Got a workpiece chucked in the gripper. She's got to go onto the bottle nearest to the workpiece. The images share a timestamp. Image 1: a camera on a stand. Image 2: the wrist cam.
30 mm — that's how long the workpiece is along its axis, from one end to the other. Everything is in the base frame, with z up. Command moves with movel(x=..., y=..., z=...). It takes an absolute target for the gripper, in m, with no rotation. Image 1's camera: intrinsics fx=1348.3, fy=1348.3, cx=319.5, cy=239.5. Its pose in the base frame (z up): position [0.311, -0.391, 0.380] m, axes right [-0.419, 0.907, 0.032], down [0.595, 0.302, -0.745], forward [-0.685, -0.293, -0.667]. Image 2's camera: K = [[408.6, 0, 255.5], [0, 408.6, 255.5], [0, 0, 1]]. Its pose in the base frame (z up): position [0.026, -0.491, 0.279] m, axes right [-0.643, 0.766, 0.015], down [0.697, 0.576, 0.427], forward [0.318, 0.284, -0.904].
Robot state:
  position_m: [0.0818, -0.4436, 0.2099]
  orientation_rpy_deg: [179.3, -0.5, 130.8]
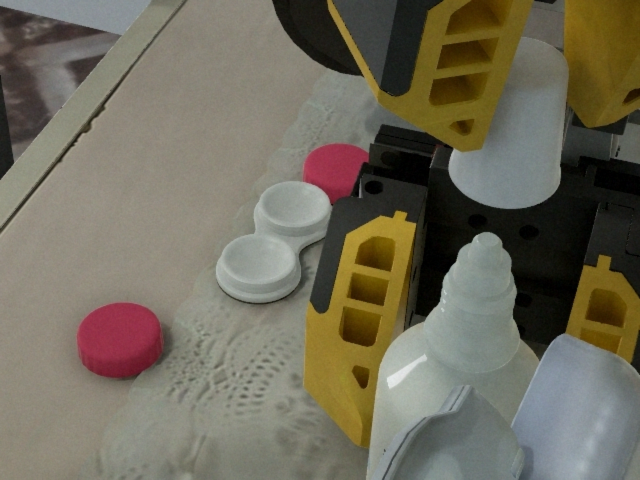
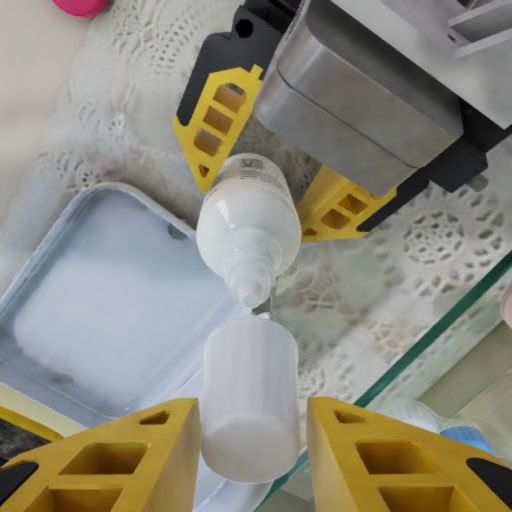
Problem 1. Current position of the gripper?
[0.0818, -0.4436, 0.2099]

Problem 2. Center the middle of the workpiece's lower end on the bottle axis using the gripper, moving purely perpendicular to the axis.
movel(x=0.0795, y=-0.4455, z=0.2099)
